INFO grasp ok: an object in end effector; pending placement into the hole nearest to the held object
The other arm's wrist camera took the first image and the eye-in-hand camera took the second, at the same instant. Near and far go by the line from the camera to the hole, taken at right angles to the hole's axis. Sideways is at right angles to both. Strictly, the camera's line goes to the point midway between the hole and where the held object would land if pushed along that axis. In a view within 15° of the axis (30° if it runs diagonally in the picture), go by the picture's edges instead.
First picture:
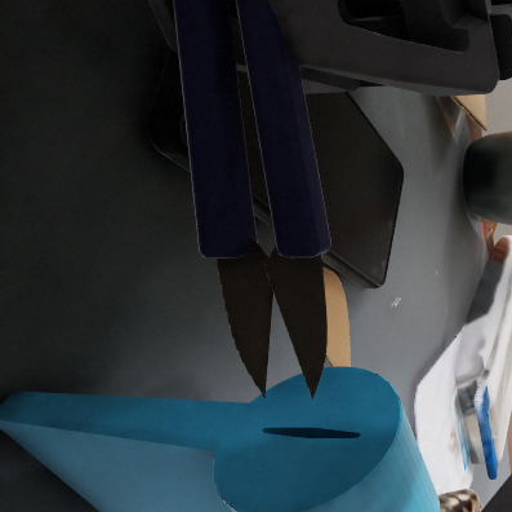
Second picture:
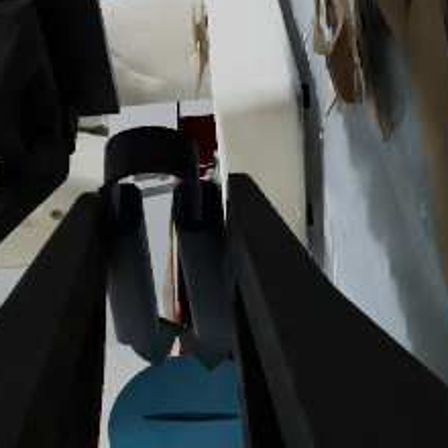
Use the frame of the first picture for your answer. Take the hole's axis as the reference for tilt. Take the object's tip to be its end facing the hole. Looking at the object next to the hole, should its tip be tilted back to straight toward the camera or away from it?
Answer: Its tip should be tilted back away from the camera.
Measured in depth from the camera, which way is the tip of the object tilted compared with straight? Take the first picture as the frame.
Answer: Toward the camera
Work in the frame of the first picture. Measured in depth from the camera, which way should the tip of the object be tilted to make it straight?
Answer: Away from the camera
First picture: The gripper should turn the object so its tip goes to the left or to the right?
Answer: So the tip goes to the right.
